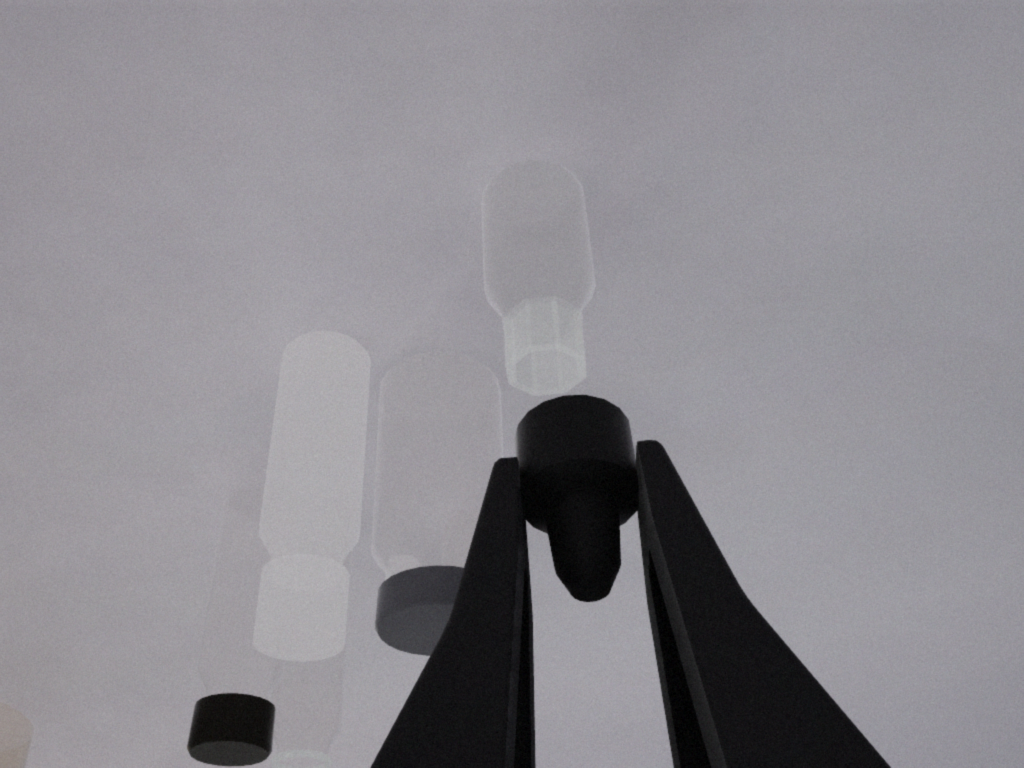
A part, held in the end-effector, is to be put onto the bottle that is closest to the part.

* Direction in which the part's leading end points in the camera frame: [-0.02, -0.69, 0.73]
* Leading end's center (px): (573, 435)
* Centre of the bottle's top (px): (545, 371)
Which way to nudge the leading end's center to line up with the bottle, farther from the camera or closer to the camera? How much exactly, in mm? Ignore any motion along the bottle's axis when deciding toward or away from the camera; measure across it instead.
Closer, 0.4 mm
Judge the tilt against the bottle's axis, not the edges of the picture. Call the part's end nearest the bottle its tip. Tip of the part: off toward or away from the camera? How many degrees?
Away, 8°
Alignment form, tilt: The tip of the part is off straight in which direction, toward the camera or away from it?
The tip is off straight by 8° away from the camera.
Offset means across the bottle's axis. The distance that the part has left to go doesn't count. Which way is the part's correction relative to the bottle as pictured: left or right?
Left
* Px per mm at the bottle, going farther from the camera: 3.8
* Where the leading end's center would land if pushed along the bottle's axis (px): (566, 370)
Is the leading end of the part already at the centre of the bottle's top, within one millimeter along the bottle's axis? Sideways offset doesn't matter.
No
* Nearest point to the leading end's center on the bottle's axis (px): (551, 436)
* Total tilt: 8°
